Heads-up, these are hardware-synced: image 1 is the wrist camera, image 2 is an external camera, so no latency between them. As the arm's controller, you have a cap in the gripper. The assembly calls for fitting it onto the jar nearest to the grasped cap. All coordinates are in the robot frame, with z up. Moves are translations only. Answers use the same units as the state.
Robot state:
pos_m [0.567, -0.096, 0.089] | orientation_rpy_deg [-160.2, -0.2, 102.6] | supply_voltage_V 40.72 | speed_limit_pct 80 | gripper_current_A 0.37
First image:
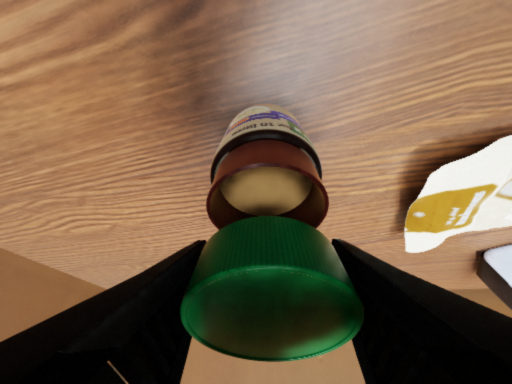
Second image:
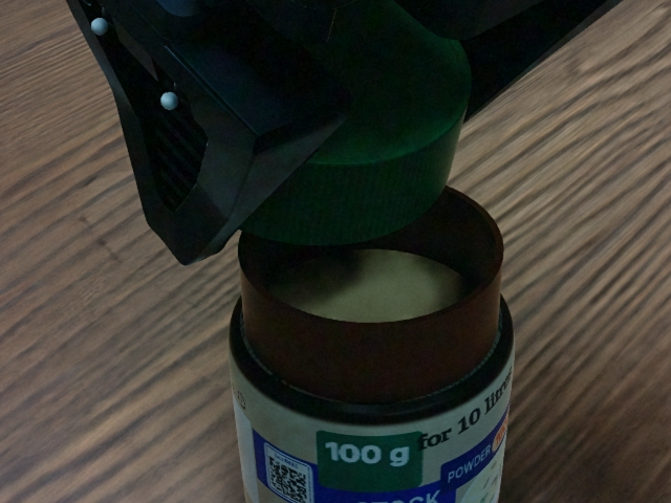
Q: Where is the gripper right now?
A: [0.567, -0.096, 0.089]
